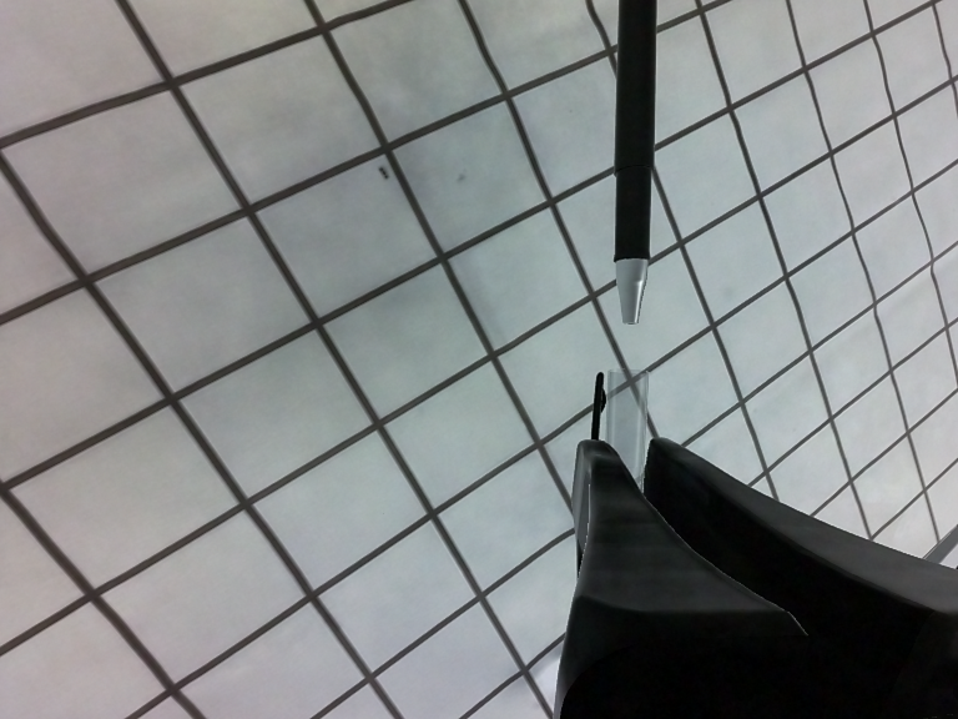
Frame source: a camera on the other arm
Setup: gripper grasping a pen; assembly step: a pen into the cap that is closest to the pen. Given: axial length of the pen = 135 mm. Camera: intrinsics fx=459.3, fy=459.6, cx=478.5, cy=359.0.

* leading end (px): (630, 324)
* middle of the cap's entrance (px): (628, 371)
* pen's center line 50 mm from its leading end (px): (634, 117)
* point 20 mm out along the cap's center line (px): (632, 289)
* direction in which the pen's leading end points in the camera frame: [-0.02, 1.00, 0.02]
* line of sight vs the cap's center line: 84°
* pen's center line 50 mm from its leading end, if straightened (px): (640, 109)
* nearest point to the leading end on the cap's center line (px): (630, 324)
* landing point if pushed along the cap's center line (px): (628, 371)

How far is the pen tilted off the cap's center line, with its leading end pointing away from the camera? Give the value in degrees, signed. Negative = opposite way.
-4

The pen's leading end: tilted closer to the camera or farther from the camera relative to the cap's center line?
closer

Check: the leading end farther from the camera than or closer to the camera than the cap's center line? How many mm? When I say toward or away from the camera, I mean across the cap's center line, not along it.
Can't tell exactly from this view: probably between 7 mm closer and 5 mm farther. A closer look or another angle would help.

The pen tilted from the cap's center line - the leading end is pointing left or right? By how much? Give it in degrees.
right, 1°
